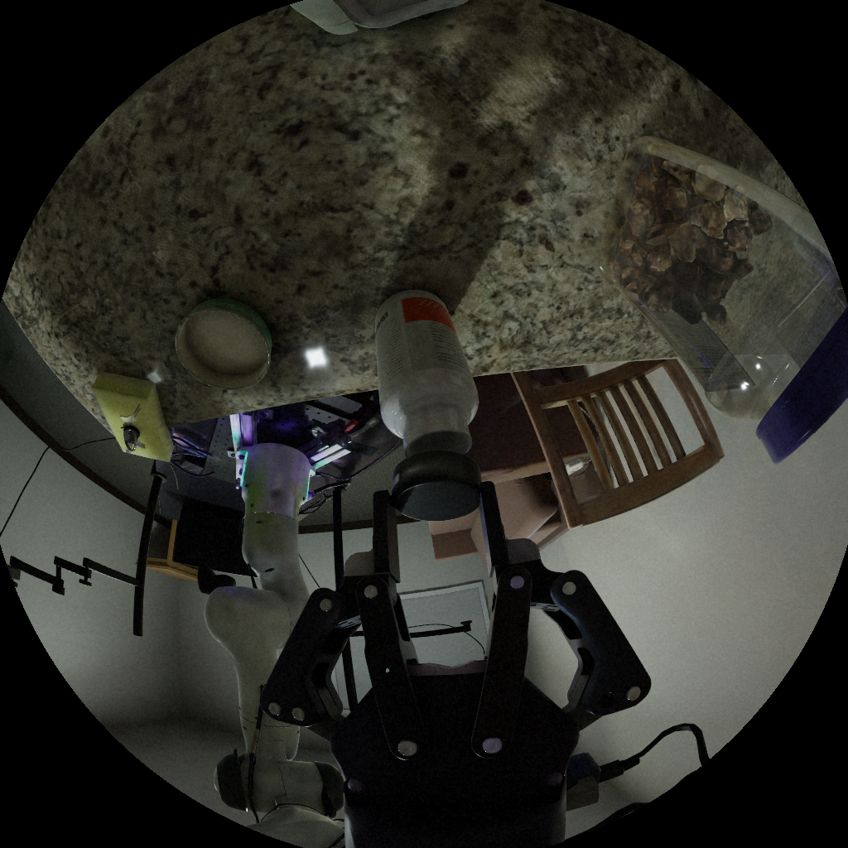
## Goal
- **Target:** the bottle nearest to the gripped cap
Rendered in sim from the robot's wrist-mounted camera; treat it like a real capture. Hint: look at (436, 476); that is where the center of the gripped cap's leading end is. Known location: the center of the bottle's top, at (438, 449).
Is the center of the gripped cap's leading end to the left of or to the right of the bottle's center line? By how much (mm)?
left, 3.3 mm
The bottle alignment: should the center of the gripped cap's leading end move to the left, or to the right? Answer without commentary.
right
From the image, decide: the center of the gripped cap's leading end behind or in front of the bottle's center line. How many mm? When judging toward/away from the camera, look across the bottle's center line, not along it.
behind, 4.9 mm
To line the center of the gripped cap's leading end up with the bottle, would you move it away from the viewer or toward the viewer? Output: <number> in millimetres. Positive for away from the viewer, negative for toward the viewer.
-4.9
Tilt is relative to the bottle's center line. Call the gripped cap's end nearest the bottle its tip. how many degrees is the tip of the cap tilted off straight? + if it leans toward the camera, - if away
-8°
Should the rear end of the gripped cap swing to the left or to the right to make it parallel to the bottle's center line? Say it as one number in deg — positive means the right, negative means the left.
7
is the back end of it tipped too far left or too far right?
left
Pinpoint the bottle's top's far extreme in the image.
(441, 464)
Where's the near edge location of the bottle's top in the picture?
(435, 430)
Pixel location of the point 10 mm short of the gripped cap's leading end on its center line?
(437, 495)
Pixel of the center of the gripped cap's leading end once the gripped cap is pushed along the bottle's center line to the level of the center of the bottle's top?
(432, 455)
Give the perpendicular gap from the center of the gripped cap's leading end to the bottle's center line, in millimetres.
6.0 mm
